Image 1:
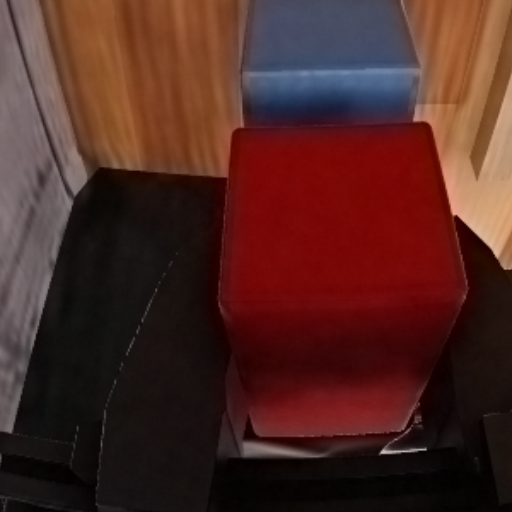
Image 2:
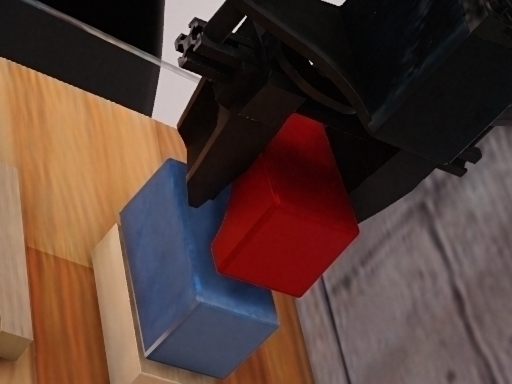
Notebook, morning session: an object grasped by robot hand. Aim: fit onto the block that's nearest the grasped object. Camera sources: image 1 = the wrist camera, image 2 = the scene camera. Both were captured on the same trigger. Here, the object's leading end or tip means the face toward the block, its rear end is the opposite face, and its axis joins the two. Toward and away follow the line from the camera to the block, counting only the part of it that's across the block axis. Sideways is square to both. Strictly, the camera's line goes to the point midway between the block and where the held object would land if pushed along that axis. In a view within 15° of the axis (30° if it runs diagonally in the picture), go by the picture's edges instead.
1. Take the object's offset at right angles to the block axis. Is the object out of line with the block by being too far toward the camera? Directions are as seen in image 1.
No
